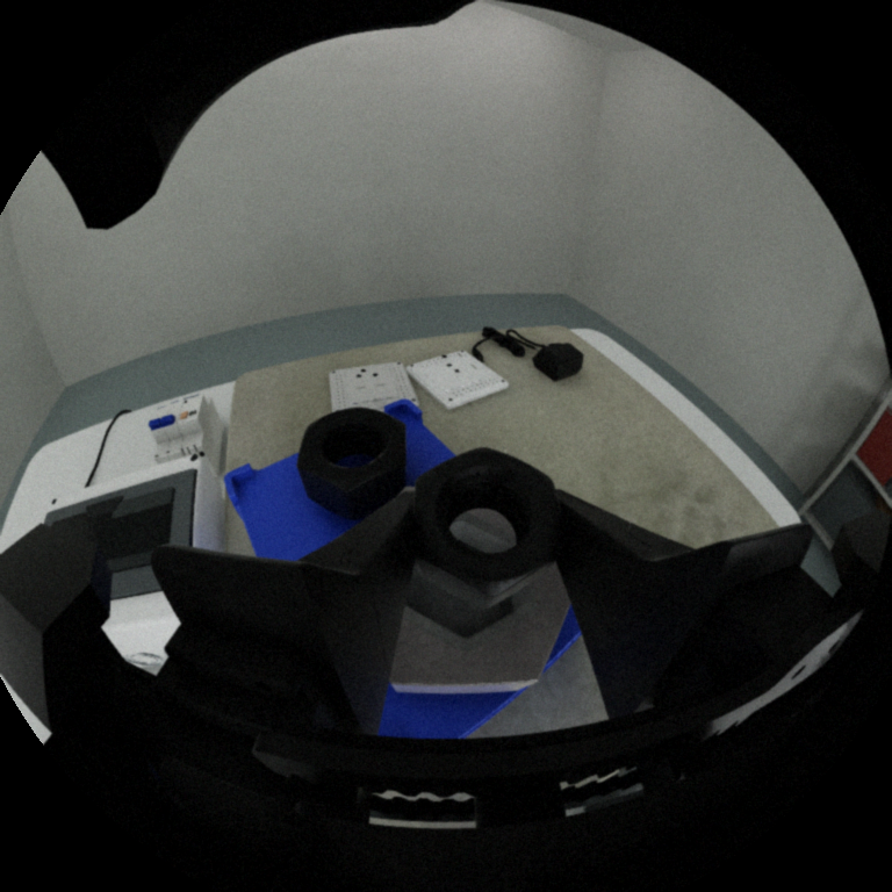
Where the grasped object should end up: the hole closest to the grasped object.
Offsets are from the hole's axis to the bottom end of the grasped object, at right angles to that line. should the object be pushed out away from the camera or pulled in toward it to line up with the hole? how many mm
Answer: pulled in toward the camera, 4 mm
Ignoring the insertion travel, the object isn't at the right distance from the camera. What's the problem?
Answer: It's too far from the camera.
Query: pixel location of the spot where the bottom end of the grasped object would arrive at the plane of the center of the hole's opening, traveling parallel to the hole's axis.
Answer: (473,567)
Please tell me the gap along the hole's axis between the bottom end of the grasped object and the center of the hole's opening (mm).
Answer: 19
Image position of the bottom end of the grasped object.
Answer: (480,543)
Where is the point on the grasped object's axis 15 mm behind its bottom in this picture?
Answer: (485,527)
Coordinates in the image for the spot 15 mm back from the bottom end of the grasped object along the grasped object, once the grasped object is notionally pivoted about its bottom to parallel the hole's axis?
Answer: (487,519)
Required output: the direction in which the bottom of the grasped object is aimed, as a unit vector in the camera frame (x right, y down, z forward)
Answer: [0.00, 0.58, 0.81]
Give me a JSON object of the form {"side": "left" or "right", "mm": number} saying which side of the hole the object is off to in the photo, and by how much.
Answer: {"side": "right", "mm": 3}
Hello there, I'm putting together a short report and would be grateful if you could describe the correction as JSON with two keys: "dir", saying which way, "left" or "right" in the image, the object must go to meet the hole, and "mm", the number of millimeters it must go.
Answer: {"dir": "left", "mm": 3}
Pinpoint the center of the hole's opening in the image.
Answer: (463,574)
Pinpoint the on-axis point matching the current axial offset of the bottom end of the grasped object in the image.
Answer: (470,551)
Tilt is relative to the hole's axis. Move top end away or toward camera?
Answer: away
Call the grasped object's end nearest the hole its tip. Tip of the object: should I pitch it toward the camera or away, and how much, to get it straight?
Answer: Toward, 11°
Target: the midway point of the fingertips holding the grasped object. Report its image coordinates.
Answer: (476,506)
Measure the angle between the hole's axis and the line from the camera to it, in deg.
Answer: 25
